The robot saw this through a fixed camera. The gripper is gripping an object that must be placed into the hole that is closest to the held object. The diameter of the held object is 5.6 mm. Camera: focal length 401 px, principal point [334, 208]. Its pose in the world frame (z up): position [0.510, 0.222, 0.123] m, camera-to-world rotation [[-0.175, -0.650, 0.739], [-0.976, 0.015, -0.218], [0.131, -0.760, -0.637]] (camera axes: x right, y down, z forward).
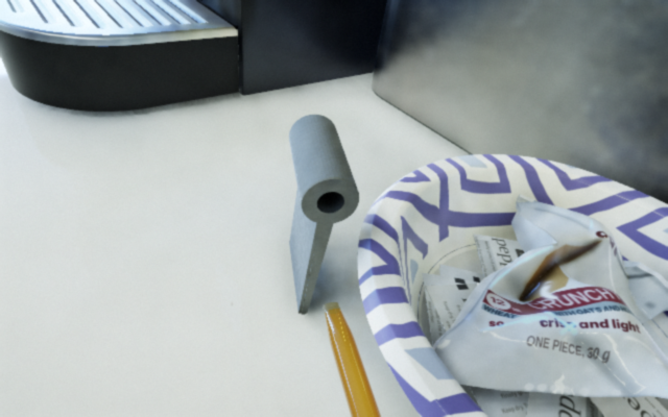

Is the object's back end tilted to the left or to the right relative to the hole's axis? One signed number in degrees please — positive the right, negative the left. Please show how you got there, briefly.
Leading end at [330, 304]
20 mm back along its center line: [355, 384]
If it were straight, that would be at [347, 385]
The difference has a component of 8.6 px to the right
At about 4.9 px/mm, that's 8.6 / 4.9 = 1.8 mm
Its back end leans asin(1.8 / 20) = 5° that way, so its leading end points to the left
Final answer: 5
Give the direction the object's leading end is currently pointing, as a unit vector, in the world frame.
[1.00, 0.09, 0.00]
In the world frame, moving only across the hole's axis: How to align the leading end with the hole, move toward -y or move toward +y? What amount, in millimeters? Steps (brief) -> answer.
Move to the right ≈ 6.0 mm, along [0.00, -0.96, 0.28]
Move further from the camera ≈ -7.8 mm, along [0.00, -0.28, -0.96]
y: 6.0 × -0.96 + -7.8 × -0.28 = -3.6 mm
Final answer: -y, 3.6 mm
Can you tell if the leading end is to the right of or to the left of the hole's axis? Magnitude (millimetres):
Left, 6.0 mm
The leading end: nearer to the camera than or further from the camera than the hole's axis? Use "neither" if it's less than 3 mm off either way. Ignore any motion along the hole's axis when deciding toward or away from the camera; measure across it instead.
Further
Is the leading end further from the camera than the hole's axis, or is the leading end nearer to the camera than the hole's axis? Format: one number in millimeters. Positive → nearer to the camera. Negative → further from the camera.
-7.8
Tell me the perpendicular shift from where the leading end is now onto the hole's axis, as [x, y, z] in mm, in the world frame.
[0.0, -3.6, 9.1]
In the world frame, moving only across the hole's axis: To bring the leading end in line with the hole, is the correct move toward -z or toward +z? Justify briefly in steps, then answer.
Move to the right ≈ 6.0 mm, along [0.00, -0.96, 0.28]
Move further from the camera ≈ -7.8 mm, along [0.00, -0.28, -0.96]
z: 6.0 × 0.28 + -7.8 × -0.96 = 9.2 mm
Final answer: +z
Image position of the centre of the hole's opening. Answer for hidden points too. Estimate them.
[330, 202]
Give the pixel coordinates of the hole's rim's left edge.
[317, 205]
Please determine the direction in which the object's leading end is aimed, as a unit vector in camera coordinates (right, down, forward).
[-0.26, -0.65, 0.72]
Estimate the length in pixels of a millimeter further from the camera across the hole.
2.7
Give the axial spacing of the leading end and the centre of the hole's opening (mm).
27.4 mm
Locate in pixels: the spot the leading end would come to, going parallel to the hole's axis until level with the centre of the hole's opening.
[314, 226]
